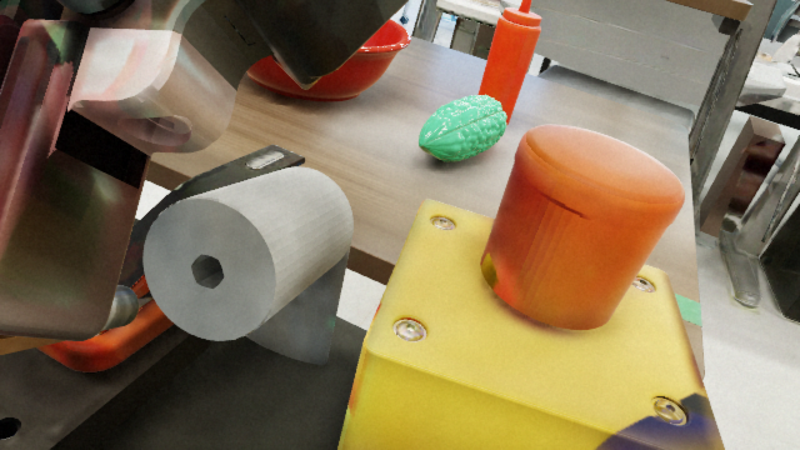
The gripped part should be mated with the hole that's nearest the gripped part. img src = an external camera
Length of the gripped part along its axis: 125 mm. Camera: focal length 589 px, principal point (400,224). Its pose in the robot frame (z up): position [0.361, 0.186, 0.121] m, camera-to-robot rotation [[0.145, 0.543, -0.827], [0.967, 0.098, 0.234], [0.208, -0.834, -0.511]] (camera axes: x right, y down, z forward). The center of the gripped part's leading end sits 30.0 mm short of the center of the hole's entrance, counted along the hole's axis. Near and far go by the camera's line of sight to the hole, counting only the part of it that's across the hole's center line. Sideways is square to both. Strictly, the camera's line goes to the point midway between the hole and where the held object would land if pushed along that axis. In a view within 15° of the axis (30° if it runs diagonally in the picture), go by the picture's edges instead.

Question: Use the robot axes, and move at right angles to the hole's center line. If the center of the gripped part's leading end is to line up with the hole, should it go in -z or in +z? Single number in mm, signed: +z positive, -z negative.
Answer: -4
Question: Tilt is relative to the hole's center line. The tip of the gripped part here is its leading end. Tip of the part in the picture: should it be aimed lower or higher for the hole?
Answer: higher
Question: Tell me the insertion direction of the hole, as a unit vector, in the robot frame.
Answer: [-0.87, 0.43, -0.25]
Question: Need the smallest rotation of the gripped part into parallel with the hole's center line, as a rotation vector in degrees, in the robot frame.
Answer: [5, 13, 3]
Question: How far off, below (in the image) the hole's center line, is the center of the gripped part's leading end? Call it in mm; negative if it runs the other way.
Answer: -2
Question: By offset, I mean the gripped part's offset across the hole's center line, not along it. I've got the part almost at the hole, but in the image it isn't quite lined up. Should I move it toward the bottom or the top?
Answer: bottom
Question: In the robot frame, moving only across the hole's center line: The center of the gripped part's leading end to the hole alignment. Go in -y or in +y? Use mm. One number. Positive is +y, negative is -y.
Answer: -2
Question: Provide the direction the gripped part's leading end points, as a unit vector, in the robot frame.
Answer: [-0.76, 0.44, -0.47]
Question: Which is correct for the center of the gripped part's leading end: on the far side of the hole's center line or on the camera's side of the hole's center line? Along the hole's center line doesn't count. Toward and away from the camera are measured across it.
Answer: Camera's side
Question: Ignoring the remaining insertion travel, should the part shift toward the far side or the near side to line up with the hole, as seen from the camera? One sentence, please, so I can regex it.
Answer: It should shift toward the far side.
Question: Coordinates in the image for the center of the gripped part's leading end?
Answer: (123,305)
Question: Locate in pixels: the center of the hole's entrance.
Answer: (207,271)
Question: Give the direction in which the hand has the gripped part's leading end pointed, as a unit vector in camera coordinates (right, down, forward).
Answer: [0.22, 0.02, 0.98]
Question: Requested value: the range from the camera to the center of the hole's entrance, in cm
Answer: 13.4 cm
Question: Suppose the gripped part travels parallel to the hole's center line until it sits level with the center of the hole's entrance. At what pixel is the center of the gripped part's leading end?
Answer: (219,256)
